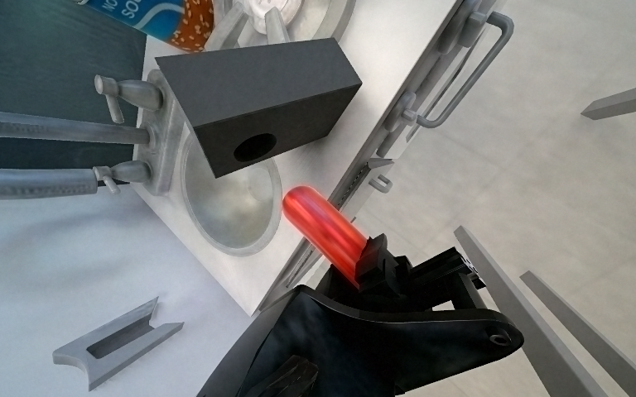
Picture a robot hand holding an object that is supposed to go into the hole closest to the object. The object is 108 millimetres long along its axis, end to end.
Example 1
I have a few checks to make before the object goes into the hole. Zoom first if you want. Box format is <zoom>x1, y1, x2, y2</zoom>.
<zoom>180, 60, 450, 330</zoom>
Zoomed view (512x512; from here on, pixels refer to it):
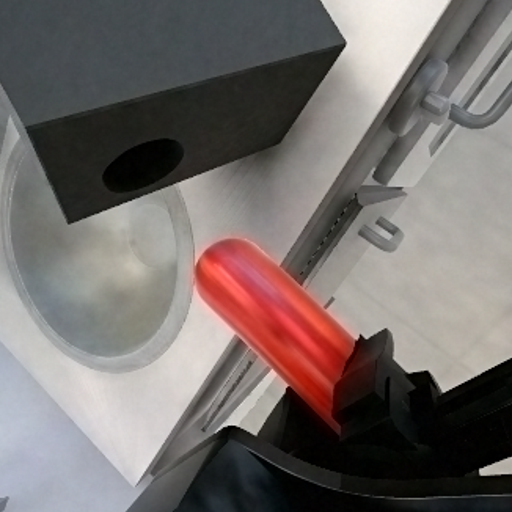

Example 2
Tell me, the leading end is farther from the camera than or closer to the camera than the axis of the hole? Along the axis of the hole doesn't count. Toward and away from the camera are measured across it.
Farther

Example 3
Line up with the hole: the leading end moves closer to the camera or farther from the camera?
Closer

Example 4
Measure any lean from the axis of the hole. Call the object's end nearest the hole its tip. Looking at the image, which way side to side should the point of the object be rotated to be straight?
Right
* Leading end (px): (206, 250)
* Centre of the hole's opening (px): (144, 167)
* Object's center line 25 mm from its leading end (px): (259, 302)
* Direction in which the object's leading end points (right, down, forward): [-0.71, -0.70, 0.03]
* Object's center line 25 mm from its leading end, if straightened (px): (243, 315)
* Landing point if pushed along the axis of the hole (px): (163, 175)
